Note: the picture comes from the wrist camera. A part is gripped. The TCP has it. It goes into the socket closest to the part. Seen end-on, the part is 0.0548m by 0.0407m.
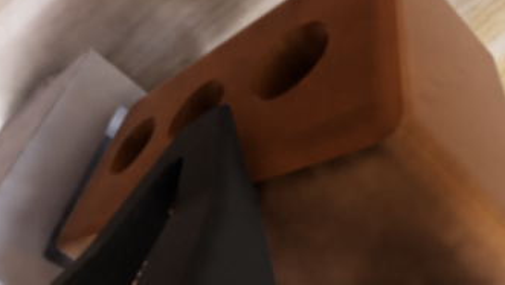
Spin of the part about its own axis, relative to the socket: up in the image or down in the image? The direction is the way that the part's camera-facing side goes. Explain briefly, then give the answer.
Across its leading end, its midline runs from (96, 166) to (188, 231)
Matched to the socket, that would run from (95, 167) to (188, 229)
So it's rolled about 2° up in the image
So: up

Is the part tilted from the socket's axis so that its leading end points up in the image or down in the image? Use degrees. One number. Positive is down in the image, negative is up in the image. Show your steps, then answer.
Leading end at (144, 200)
50 mm back along its center line: (253, 159)
If it were straight, that would be at (258, 163)
The difference has a component of 5.0 px up in the image
At about 4.15 px/mm, that's 5.0 / 4.15 = 1.2 mm
Its rear end leans asin(1.2 / 50) = 1° that way, so its leading end points down in the image
So: 1

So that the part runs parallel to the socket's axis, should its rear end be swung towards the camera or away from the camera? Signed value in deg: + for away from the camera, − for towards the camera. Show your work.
If it were straight, the part would be seen about 36° from end-on
It's seen about 35° from end-on
Its rear end leans 36 - 35 = 1° towards the camera, so its leading end points away from the camera
So: 1
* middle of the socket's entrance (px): (135, 203)
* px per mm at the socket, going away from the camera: 2.5
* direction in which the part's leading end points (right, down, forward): [-0.61, 0.42, 0.67]
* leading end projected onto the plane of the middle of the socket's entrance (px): (135, 203)
